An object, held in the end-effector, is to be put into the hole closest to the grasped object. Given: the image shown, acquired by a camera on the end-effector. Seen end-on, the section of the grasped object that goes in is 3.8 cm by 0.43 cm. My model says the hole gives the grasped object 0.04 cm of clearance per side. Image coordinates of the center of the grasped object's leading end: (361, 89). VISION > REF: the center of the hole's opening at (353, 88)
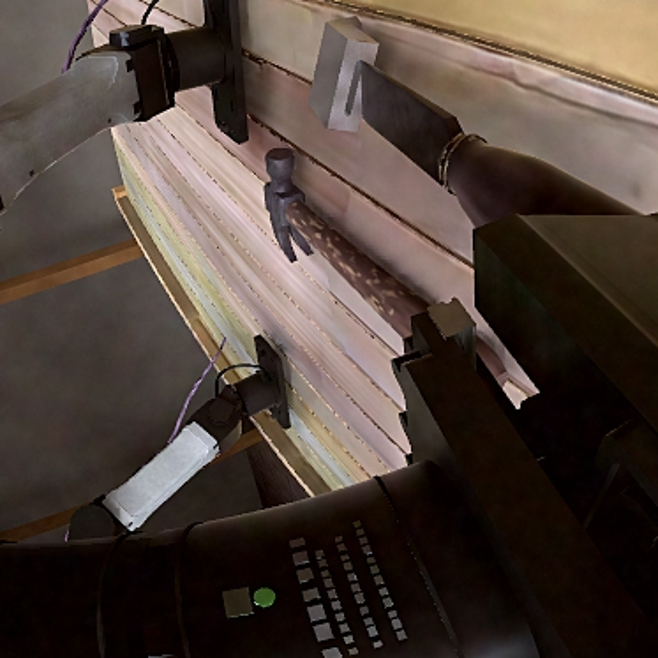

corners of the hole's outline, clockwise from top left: (356, 59), (363, 60), (350, 116), (343, 115)
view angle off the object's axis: 27°
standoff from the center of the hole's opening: 16 mm
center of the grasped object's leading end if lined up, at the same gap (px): (361, 97)
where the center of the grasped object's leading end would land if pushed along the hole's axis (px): (353, 80)

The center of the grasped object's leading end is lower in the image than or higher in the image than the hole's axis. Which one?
higher

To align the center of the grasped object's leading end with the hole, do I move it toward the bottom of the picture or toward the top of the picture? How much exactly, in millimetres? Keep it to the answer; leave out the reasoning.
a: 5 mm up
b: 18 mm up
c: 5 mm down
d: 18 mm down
c

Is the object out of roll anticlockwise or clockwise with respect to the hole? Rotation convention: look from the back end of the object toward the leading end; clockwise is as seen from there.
anticlockwise

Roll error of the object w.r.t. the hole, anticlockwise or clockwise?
anticlockwise

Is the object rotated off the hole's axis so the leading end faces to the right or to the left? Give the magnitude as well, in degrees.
left, 2°

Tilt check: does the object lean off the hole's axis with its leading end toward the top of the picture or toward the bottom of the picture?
down

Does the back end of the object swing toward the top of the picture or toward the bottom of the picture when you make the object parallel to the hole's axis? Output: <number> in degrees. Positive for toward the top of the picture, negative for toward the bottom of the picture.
-4
